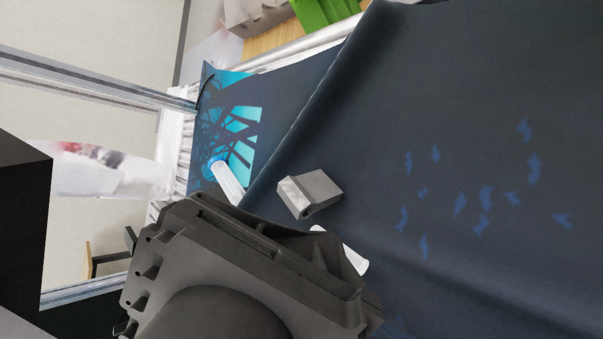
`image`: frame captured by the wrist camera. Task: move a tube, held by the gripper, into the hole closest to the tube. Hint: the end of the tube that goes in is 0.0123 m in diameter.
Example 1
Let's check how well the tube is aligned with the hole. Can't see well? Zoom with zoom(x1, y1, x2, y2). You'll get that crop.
zoom(270, 180, 370, 280)
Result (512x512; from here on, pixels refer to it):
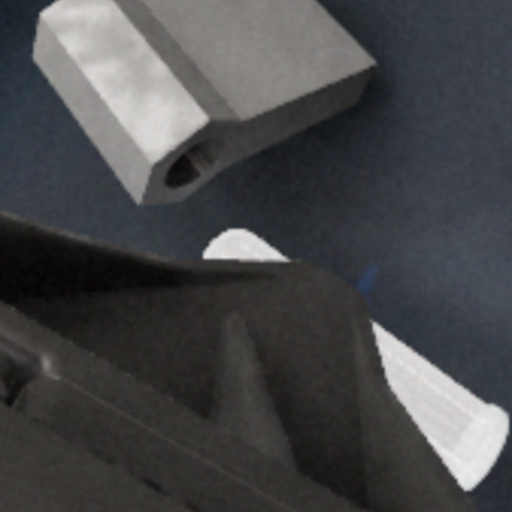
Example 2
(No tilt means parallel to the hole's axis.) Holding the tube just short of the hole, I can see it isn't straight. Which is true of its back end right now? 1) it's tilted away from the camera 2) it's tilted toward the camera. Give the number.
1
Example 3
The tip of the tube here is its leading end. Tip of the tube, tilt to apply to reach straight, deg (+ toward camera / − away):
-17°
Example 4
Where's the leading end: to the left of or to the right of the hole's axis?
left
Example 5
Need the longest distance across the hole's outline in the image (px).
73 px
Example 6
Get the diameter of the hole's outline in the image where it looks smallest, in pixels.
28 px
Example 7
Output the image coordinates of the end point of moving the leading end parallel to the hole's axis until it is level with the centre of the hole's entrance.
[164, 186]
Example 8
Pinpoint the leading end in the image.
[208, 246]
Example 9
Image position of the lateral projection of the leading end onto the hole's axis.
[239, 222]
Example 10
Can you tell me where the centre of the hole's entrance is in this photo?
[194, 163]
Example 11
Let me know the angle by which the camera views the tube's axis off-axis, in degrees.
88°
